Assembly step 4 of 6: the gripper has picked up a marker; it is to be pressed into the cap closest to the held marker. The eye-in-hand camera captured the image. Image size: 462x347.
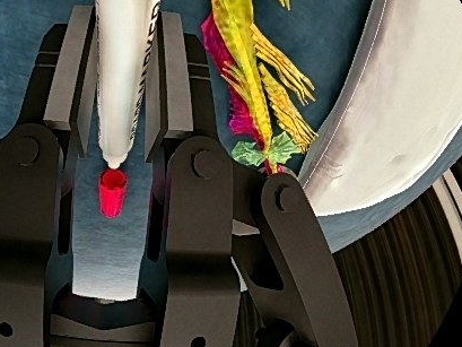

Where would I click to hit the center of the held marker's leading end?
[113, 168]
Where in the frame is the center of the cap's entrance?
[112, 179]
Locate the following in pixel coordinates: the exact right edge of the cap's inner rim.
[123, 179]
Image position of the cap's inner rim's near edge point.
[112, 187]
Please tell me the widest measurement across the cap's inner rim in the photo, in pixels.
21 px
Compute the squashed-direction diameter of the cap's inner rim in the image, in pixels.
17 px
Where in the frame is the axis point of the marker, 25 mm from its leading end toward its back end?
[115, 148]
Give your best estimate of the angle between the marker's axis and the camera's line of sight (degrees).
23°
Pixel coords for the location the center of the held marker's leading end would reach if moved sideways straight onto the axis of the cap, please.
[114, 164]
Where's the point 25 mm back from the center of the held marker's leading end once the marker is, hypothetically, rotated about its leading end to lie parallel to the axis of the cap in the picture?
[115, 137]
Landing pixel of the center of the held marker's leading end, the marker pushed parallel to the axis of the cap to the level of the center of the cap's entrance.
[112, 182]
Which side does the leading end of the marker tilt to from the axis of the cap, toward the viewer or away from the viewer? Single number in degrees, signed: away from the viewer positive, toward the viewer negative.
14
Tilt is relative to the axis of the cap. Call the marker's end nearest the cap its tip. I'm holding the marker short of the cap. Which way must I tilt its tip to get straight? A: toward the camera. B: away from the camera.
A
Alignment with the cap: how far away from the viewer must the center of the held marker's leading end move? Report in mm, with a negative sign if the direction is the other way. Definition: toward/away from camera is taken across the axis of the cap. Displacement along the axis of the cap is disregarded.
2.8
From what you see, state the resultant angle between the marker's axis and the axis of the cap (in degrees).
14°
